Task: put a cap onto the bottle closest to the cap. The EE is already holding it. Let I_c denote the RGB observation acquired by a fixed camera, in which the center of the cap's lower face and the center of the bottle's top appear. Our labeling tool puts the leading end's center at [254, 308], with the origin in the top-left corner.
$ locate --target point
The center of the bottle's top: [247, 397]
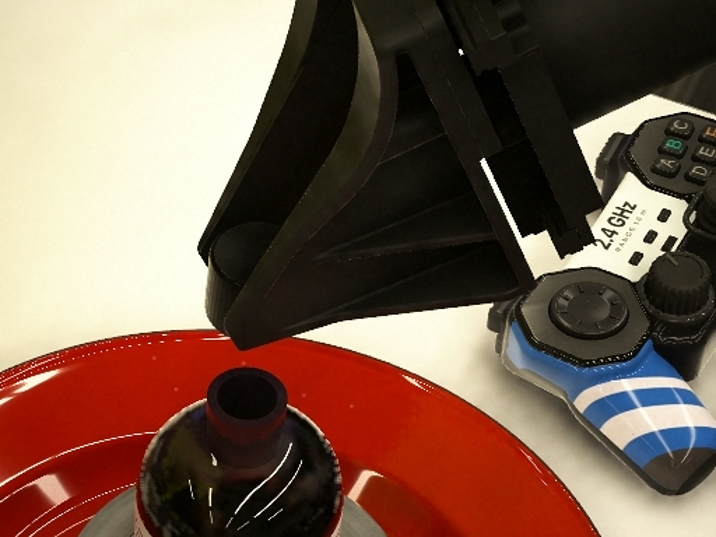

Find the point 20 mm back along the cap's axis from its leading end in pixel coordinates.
[258, 254]

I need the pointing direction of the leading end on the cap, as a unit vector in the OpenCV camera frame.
[-0.09, 0.71, 0.70]

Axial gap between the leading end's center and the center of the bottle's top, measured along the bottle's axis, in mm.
26.0 mm

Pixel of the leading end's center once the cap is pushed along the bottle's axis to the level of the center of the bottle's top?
[249, 373]

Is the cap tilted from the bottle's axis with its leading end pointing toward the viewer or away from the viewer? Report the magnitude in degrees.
toward, 0.4°

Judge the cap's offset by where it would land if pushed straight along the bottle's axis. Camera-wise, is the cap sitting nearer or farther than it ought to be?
farther

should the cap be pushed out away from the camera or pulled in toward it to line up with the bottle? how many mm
pulled in toward the camera, 8.6 mm
